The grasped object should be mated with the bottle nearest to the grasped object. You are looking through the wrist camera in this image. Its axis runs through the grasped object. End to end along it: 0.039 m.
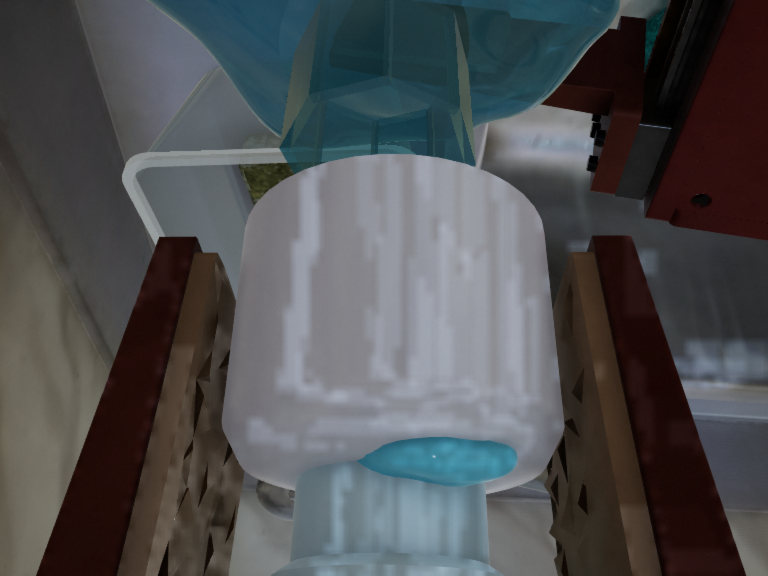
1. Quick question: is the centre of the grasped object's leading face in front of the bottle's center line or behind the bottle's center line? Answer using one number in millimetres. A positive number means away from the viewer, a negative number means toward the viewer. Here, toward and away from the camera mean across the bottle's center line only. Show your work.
Leading end at (394, 250), bottle at (378, 156)
Gap along the axis ≈ 20.8 mm
Pushed straight on, it lands at (396, 117)
Its miss has a component of 39.3 px toward the viewer
Scale that way ≈ 5.98 px/mm
Offset = 39.3 / 5.98 = 6.6 mm
Answer: -6.6
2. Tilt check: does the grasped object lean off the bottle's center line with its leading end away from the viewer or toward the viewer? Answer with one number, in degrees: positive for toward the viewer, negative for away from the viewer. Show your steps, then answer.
If it were straight, the grasped object would be seen about 51° from end-on
It's seen about 58° from end-on
Its back end leans 58 - 51 = 7° away from the viewer, so its leading end points toward the viewer
Answer: 7
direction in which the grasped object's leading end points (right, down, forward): [0.01, -0.88, 0.48]
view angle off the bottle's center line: 44°
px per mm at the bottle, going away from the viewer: 5.6
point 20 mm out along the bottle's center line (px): (373, 280)
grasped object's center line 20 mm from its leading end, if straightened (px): (390, 426)
